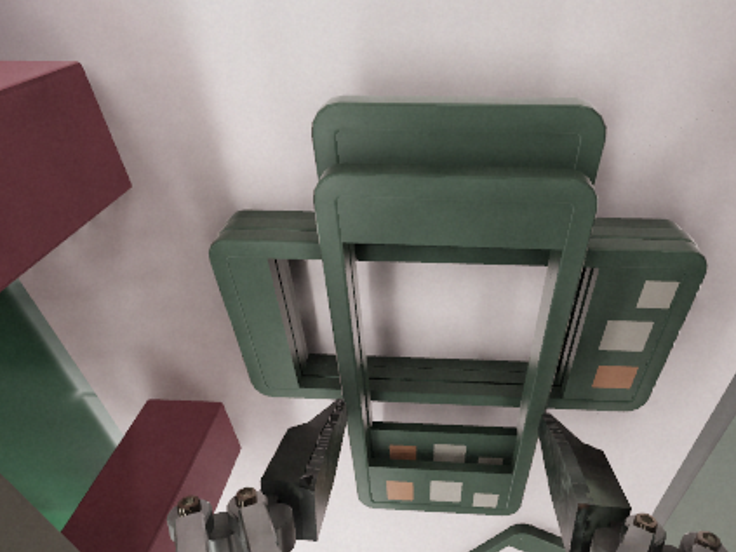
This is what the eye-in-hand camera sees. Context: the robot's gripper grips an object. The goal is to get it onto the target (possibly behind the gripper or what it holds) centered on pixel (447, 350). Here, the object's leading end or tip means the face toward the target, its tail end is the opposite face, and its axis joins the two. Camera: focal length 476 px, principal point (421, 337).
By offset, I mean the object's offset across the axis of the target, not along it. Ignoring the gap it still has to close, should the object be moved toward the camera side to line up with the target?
Yes
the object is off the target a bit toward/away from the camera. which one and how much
away, 15.3 mm
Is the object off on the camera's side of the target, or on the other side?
the other side
